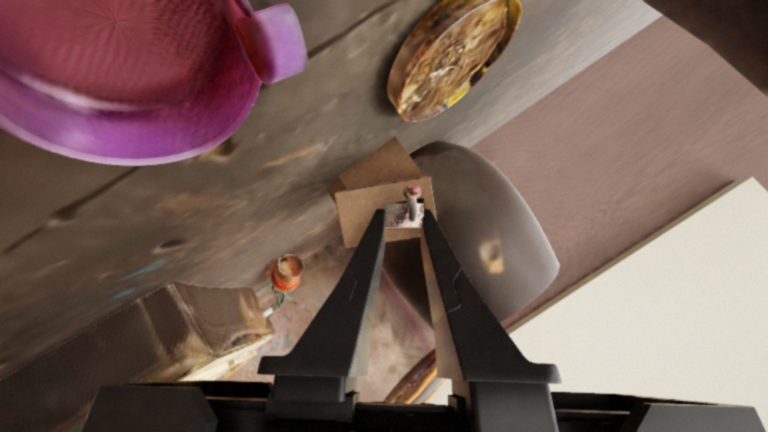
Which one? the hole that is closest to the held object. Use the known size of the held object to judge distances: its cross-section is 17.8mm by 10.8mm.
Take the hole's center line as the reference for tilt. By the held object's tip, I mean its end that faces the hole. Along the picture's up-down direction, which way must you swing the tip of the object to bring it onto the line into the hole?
Upward
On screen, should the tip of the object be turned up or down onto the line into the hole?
up
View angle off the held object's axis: 5°
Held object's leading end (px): (403, 216)
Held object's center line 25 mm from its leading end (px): (406, 212)
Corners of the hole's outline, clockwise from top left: (390, 203), (423, 197), (426, 218), (394, 223)
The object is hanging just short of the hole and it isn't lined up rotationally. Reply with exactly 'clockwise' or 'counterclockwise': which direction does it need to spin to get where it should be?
counterclockwise
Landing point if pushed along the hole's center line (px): (403, 210)
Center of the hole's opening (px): (408, 210)
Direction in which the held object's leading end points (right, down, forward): [0.01, 0.08, 1.00]
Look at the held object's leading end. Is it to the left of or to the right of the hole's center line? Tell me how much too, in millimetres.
Left, 3.2 mm
